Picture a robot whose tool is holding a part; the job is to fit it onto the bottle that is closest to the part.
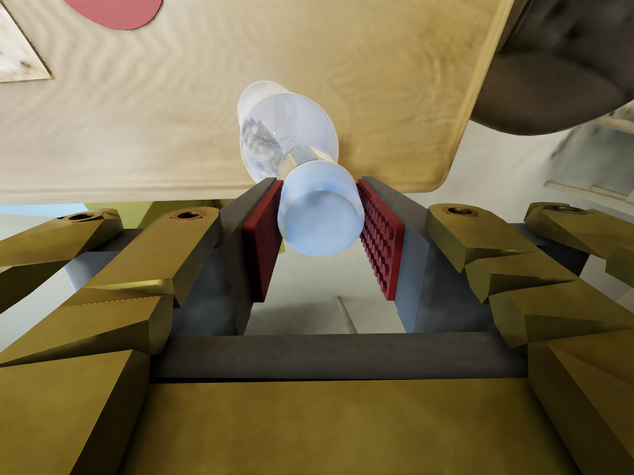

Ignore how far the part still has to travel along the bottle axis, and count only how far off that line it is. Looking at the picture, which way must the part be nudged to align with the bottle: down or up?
Up
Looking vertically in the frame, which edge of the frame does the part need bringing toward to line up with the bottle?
The top edge
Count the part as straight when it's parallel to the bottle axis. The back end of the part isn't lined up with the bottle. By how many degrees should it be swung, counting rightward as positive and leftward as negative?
+13°
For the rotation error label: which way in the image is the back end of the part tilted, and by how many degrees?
Left, 13°
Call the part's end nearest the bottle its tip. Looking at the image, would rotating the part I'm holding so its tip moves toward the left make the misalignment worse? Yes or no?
No
